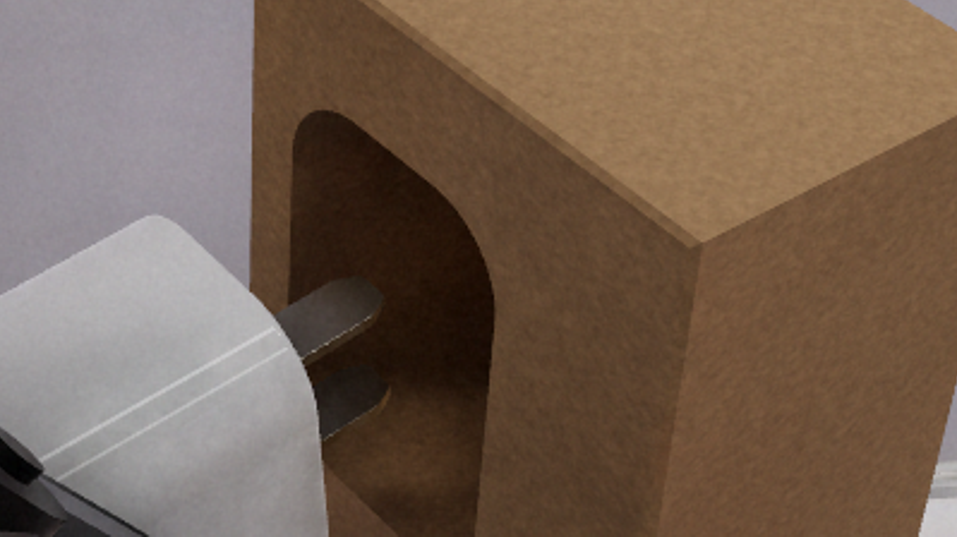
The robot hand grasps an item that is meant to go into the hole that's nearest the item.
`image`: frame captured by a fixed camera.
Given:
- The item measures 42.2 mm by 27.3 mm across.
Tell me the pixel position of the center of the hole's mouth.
(383, 343)
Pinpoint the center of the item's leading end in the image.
(377, 335)
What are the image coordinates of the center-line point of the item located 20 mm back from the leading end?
(205, 440)
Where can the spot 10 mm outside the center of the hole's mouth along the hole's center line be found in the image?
(299, 383)
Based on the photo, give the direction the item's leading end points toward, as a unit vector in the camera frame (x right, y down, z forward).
[0.74, -0.43, 0.51]
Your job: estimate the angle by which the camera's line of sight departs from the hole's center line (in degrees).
61
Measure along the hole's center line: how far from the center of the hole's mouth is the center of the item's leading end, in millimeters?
1 mm
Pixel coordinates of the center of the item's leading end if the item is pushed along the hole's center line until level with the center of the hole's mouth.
(387, 330)
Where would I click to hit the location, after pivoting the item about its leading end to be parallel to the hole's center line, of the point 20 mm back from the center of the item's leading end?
(203, 418)
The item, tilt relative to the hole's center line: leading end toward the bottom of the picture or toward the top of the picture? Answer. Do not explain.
Up
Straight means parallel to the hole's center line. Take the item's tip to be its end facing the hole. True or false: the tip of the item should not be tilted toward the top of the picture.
True
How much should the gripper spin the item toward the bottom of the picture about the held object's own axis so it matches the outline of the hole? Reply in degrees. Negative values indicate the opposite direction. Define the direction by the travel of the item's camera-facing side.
-2
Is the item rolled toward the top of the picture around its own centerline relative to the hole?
No
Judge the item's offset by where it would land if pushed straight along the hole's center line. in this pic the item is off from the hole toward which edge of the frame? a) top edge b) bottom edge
a
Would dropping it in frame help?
Yes
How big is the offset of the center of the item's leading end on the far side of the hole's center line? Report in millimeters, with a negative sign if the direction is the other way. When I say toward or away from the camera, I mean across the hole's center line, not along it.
-2
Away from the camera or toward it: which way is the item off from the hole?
toward
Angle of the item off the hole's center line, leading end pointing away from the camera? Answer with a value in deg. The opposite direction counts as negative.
-6
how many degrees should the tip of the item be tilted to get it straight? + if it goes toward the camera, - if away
-6°
